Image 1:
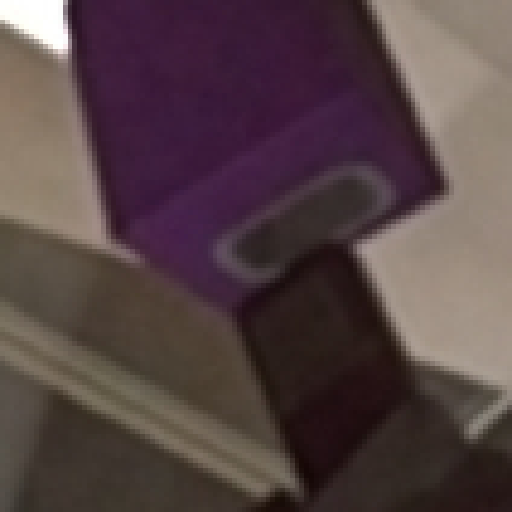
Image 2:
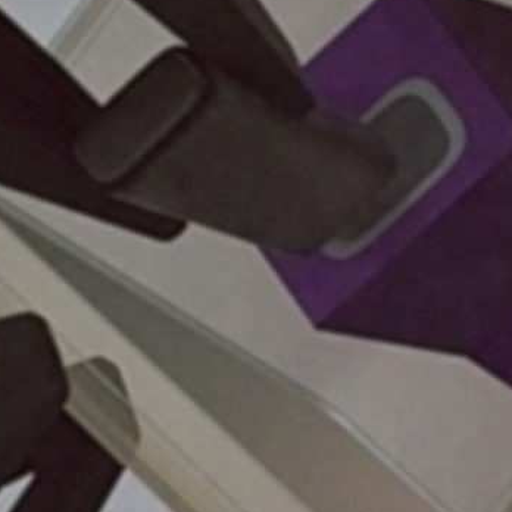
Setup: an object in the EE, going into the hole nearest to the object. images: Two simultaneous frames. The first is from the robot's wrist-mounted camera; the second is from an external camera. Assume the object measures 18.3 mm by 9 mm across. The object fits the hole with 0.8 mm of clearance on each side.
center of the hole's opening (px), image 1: (304, 225)
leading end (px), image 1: (292, 280)
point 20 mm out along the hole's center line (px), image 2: (302, 149)
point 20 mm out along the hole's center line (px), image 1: (347, 355)
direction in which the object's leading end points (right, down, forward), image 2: [0.34, 0.16, 0.93]
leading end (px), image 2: (336, 193)
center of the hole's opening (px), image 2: (378, 168)
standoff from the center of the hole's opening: 6 mm
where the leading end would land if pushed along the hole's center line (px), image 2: (357, 198)

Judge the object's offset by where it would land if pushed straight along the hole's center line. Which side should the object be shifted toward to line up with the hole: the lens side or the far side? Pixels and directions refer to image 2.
the lens side

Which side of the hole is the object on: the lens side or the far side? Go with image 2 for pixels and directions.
the far side
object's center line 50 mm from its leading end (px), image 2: (169, 128)

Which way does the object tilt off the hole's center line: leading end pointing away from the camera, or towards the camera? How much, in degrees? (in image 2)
away, 4°

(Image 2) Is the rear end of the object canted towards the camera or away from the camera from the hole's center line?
towards
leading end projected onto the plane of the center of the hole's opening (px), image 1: (280, 244)

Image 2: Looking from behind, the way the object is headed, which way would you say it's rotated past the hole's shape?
Counterclockwise.

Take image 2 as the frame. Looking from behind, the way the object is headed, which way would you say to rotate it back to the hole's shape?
Clockwise.

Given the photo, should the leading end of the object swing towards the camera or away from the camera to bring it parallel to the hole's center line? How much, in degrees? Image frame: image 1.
0°
